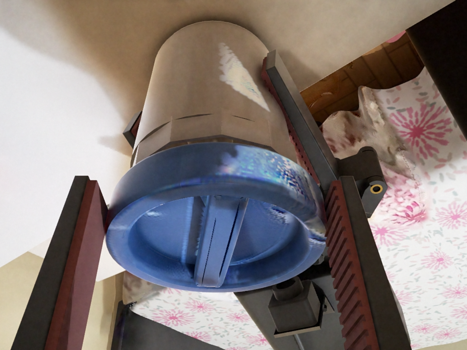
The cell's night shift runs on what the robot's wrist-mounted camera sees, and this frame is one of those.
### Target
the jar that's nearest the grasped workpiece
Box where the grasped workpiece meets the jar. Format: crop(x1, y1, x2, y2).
crop(120, 40, 410, 330)
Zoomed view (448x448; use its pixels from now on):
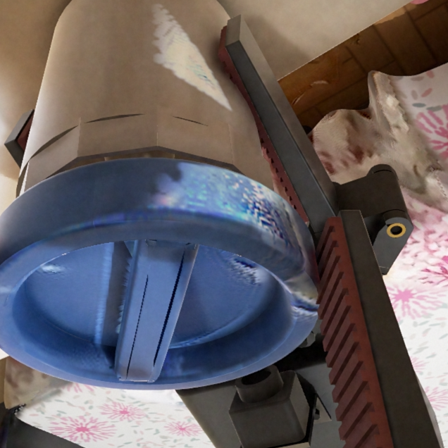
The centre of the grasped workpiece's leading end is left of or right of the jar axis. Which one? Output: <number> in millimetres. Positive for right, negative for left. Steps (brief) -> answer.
Leading end at (151, 266), jar at (147, 242)
Gap along the axis ≈ 12.2 mm
Pushed straight on, it lands at (151, 231)
Its miss has a component of 4.3 px right
Scale that way ≈ 3.49 px/mm
Offset = 4.3 / 3.49 = 1.2 mm
Final answer: 1.2
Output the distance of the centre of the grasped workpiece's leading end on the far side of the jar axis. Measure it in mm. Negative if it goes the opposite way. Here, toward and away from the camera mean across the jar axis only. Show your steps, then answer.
Leading end at (151, 266), jar at (147, 242)
Gap along the axis ≈ 12.2 mm
Pushed straight on, it lands at (151, 231)
Its miss has a component of 11.6 px closer to the camera
Scale that way ≈ 2.14 px/mm
Offset = 11.6 / 2.14 = 5.4 mm
Final answer: -5.4
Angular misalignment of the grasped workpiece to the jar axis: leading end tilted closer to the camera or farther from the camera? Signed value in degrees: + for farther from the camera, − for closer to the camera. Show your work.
If it were straight, the grasped workpiece would be seen about 55° from end-on
It's seen about 56° from end-on
Its tail end leans 56 - 55 = 1° farther from the camera, so its leading end points closer to the camera
Final answer: -1
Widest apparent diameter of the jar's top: 268 px
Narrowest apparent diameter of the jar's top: 162 px
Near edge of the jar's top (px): (147, 146)
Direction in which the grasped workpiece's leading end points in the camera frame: [-0.02, -0.78, 0.63]
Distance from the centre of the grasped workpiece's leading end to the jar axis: 5.6 mm
